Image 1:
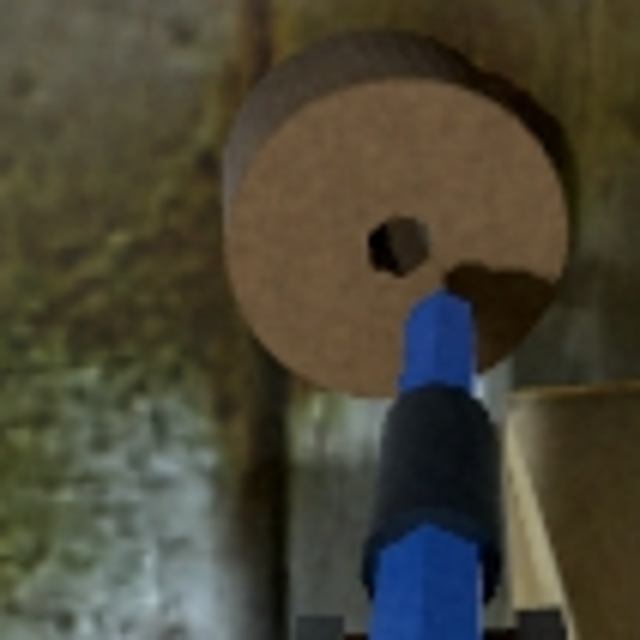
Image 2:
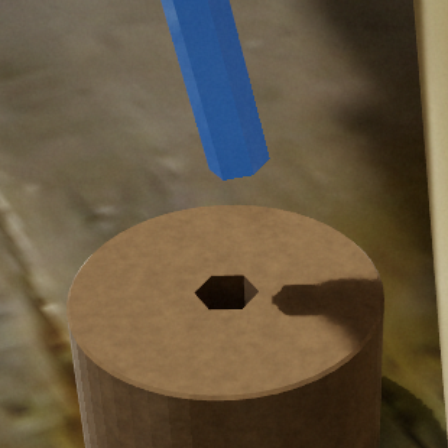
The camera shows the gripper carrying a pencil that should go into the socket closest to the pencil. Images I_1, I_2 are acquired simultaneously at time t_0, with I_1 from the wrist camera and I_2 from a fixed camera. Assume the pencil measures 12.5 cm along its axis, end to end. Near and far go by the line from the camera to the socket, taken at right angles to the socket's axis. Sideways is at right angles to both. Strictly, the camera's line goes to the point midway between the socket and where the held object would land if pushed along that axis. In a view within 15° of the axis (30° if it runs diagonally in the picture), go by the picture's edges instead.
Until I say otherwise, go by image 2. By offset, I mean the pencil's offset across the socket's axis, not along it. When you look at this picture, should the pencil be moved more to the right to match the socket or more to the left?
left

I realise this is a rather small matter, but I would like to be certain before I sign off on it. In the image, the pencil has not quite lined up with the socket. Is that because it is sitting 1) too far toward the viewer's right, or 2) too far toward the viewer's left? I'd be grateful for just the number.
1

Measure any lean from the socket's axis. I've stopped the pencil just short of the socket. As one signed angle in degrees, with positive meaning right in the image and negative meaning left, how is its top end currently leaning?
-11°

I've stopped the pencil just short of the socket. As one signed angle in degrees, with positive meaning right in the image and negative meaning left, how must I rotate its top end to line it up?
11°

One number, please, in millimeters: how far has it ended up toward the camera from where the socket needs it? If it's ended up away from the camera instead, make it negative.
+1.1 mm

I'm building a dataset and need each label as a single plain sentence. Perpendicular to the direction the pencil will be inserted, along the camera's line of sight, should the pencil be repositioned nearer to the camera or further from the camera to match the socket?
It should be repositioned further from the camera.

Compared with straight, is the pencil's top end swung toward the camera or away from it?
The top end is swung away from the camera.

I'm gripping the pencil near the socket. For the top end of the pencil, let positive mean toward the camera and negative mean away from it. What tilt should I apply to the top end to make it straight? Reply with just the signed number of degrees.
3

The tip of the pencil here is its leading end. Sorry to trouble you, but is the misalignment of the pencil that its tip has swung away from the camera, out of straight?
No
